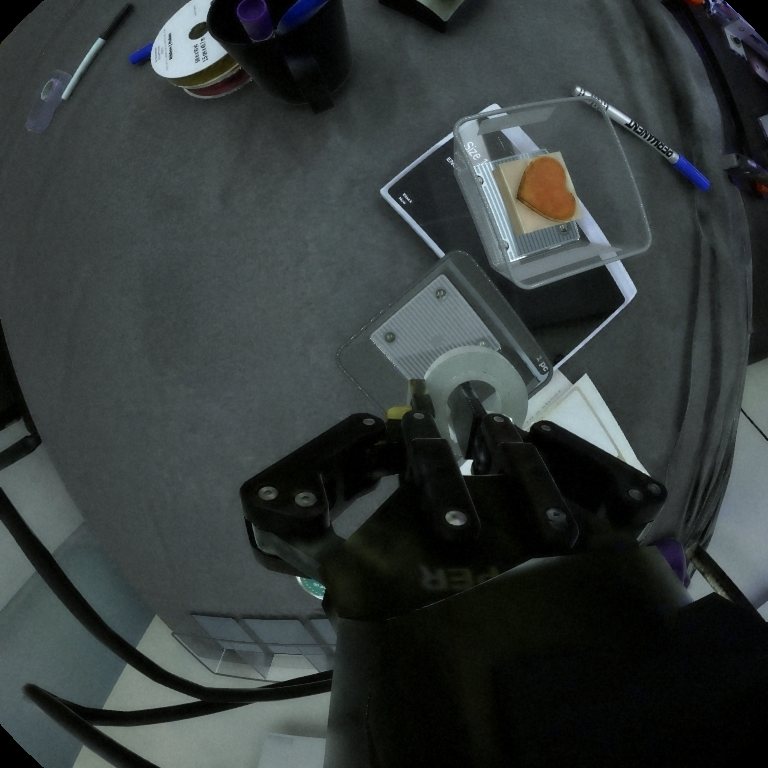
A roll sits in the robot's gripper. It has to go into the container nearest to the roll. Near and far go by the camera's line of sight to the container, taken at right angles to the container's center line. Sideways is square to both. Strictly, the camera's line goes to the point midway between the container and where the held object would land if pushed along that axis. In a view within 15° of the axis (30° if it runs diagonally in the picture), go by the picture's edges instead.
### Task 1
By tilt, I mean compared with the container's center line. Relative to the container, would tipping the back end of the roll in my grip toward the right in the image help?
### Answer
Yes

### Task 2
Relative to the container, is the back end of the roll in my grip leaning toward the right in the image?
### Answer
No

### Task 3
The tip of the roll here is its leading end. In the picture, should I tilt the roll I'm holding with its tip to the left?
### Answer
Yes

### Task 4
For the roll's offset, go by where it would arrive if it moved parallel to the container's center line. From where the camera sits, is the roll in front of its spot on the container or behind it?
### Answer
behind

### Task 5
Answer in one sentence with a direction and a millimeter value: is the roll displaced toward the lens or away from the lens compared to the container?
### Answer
It is displaced 14 mm away from the lens.

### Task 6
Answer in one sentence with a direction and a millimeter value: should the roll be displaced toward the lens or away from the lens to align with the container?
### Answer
It should be displaced 14 mm toward the lens.

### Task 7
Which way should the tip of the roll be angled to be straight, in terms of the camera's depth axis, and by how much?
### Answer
Toward the camera, 5°

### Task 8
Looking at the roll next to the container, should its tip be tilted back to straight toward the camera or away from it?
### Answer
Its tip should be tilted back toward the camera.

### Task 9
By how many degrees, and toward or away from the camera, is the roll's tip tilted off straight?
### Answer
5 degrees, away from the camera.

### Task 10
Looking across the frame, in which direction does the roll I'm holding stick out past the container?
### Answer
To the right.

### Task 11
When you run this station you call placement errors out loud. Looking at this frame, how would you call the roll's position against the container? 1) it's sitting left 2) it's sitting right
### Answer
2

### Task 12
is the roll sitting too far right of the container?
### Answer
yes
